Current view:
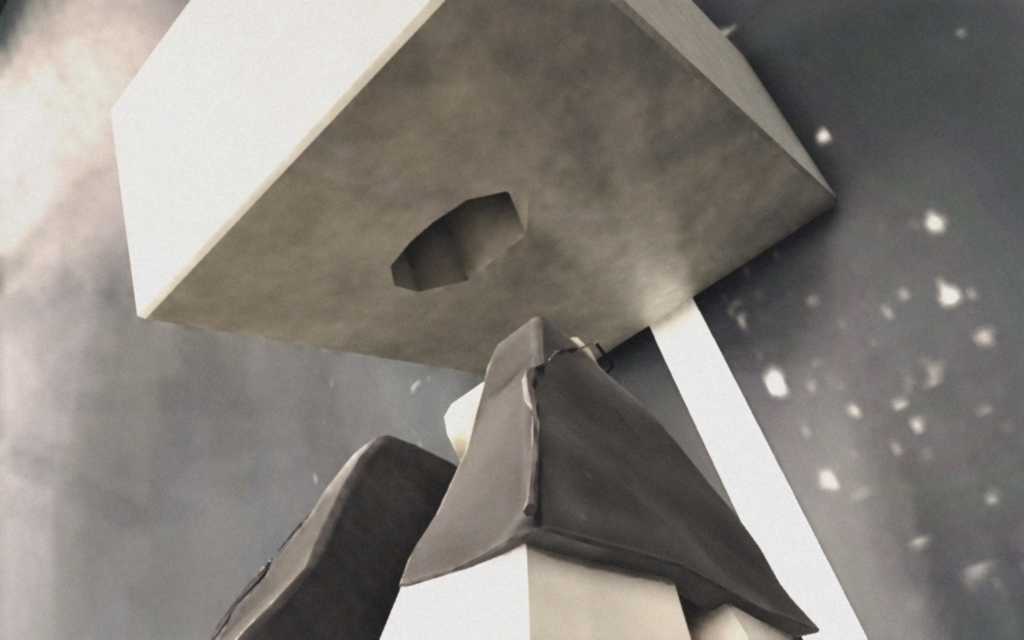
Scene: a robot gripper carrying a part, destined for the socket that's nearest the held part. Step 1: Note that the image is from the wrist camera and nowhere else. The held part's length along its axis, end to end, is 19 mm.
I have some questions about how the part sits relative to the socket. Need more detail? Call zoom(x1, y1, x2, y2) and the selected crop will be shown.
zoom(270, 110, 660, 500)
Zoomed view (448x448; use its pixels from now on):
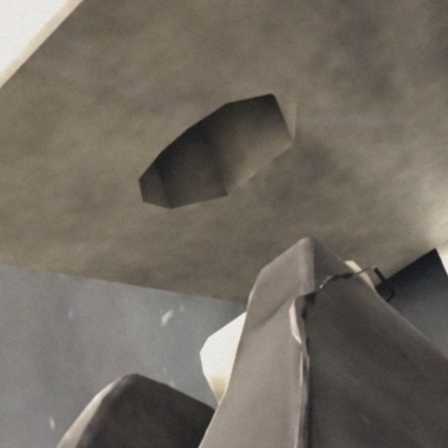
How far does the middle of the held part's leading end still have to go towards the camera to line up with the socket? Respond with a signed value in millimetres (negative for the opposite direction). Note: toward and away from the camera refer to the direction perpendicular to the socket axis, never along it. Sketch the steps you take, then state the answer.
Leading end at (272, 301), socket at (219, 155)
Gap along the axis ≈ 16.0 mm
Pushed straight in, it lands at (219, 156)
Its miss has a component of 0.3 px away from the camera
Scale that way ≈ 5.61 px/mm
Offset = 0.3 / 5.61 = 0.1 mm
=> 0.1
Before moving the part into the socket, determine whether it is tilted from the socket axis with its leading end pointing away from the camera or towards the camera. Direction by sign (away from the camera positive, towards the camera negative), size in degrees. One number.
-9
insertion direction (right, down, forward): [-0.32, -0.84, 0.44]
